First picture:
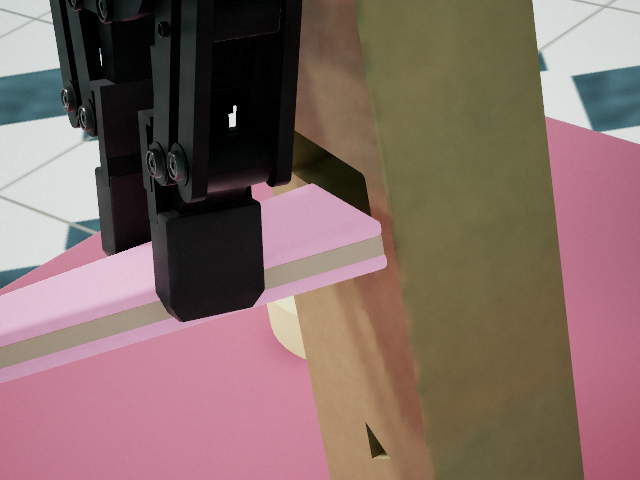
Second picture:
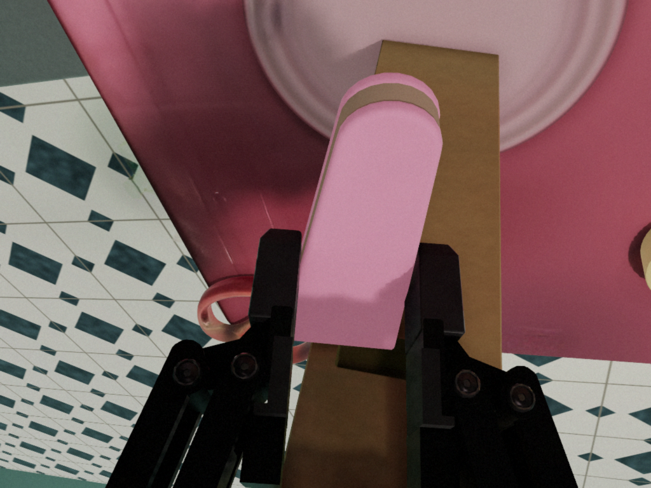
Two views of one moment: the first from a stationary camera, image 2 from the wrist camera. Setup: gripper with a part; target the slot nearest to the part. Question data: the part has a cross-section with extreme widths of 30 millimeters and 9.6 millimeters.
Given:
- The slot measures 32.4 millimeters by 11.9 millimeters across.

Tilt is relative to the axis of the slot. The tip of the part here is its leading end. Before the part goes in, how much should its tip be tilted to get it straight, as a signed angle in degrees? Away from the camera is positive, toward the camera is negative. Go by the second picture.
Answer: -3°
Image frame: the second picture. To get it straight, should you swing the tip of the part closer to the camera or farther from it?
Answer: closer
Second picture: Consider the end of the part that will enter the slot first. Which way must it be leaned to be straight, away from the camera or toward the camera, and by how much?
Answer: Toward the camera, 3°
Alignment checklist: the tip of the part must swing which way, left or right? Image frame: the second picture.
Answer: right
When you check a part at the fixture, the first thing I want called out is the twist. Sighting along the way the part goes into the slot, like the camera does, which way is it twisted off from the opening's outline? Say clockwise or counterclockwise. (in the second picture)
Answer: counterclockwise
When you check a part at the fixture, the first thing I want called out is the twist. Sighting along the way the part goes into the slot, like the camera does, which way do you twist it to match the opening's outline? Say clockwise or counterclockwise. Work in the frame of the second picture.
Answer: clockwise
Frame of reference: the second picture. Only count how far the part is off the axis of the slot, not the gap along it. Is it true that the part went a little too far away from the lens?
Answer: Yes
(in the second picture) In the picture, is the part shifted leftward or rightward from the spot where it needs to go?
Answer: It's shifted leftward.
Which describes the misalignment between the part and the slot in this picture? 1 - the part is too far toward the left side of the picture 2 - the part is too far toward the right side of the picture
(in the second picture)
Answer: 1
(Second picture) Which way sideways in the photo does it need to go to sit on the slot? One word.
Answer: right
